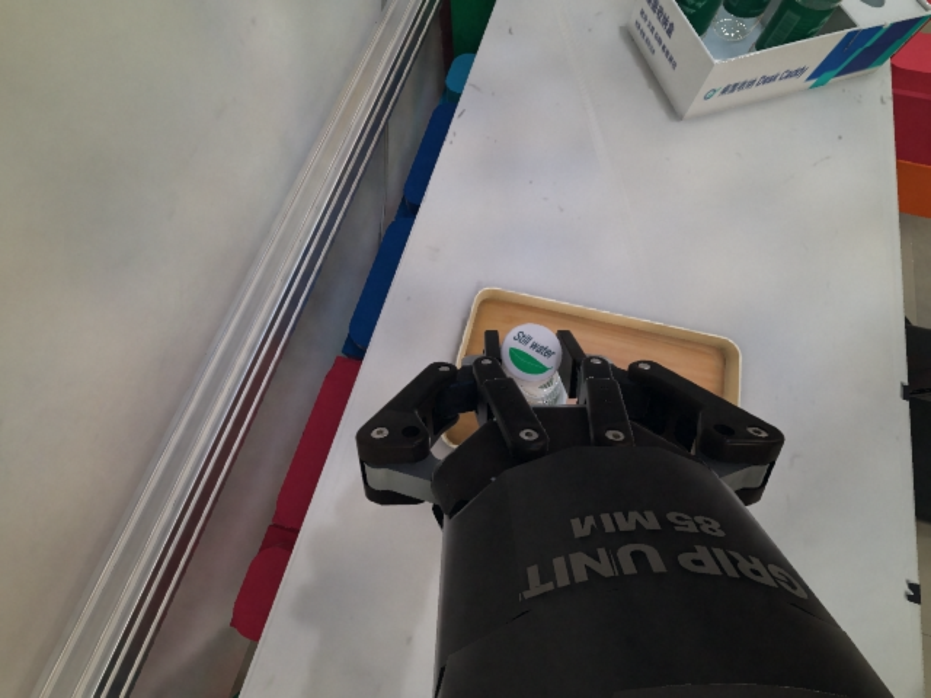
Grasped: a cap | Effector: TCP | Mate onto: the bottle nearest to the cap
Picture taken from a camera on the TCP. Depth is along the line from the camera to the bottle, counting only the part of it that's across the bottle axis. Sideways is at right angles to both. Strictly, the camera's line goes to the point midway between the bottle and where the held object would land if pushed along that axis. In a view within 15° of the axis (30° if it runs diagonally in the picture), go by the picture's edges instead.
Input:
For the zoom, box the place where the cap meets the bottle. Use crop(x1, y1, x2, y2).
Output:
crop(440, 320, 590, 470)
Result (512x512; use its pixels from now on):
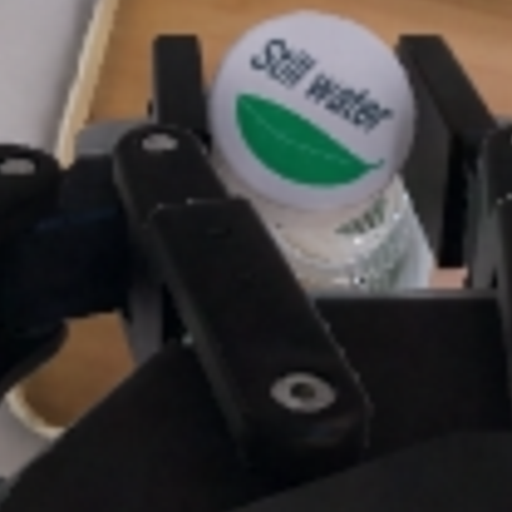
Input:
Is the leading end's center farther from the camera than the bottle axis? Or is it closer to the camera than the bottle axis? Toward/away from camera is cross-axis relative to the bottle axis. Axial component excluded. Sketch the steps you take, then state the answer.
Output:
Leading end at (298, 133), bottle at (344, 177)
Gap along the axis ≈ 34.1 mm
Pushed straight on, it lands at (277, 183)
Its miss has a component of 36.8 px closer to the camera
Scale that way ≈ 5.14 px/mm
Offset = 36.8 / 5.14 = 7.2 mm
So: Closer
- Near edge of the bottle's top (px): (313, 236)
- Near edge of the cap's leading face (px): (251, 220)
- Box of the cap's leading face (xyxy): [198, 38, 399, 233]
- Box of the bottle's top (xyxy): [276, 112, 412, 244]
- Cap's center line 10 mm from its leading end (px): (307, 117)
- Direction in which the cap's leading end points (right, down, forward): [0.02, 0.27, 0.96]
